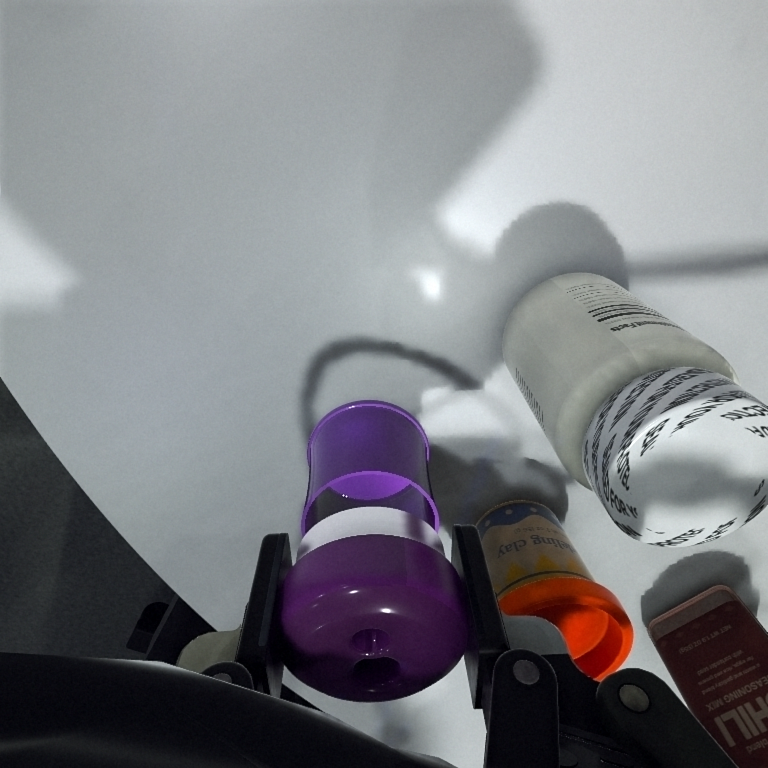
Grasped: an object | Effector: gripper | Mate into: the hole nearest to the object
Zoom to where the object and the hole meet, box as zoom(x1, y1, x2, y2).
zoom(260, 350, 610, 700)
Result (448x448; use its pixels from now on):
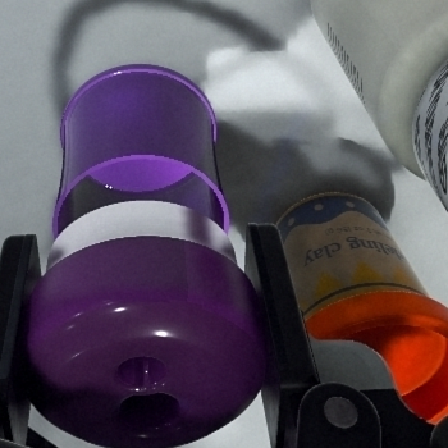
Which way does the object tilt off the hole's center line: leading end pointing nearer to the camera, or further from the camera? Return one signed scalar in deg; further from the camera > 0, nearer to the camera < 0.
-5
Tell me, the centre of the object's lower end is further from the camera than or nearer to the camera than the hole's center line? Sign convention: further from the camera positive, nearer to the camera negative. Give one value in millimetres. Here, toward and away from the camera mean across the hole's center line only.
-9
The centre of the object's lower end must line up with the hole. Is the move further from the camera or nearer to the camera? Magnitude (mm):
9 mm further
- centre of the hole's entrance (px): x=141, y=227
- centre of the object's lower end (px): x=142, y=269
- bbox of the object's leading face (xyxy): [46, 200, 235, 330]
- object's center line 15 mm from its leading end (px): x=143, y=332
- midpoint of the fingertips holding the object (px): x=142, y=256
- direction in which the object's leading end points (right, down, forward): [-0.04, -0.52, 0.85]
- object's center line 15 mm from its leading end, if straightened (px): x=143, y=327
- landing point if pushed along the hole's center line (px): x=140, y=198
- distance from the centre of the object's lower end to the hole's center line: 9 mm
